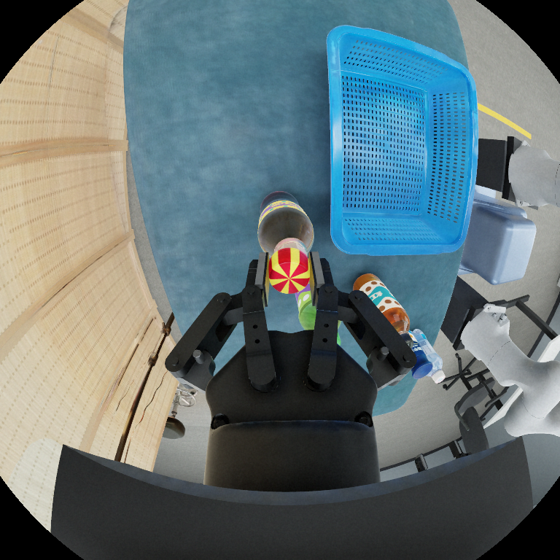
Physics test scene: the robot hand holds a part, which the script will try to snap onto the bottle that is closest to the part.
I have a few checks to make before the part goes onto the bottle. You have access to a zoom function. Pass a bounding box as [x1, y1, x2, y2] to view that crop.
[250, 230, 350, 330]
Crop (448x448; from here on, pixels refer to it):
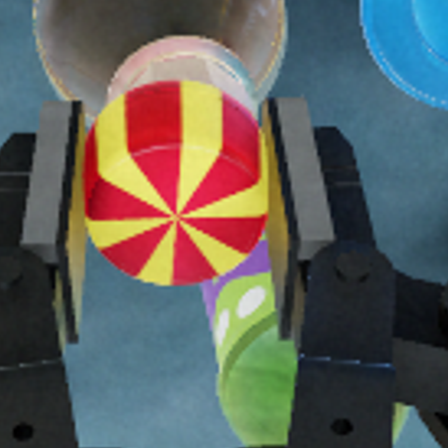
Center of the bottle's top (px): (192, 148)
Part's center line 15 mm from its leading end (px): (176, 207)
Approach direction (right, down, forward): [-0.05, -0.48, 0.88]
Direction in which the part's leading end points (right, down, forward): [0.02, -0.57, 0.82]
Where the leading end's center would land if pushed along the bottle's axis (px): (170, 138)
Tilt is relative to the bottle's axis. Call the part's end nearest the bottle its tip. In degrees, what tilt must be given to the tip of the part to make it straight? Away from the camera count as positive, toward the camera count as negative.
+5°
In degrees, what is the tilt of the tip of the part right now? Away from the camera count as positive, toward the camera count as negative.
-5°
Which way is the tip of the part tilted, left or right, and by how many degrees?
Right, 5 degrees
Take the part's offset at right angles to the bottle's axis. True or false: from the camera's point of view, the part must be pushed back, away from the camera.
True
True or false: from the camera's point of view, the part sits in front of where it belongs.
True
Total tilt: 8 deg
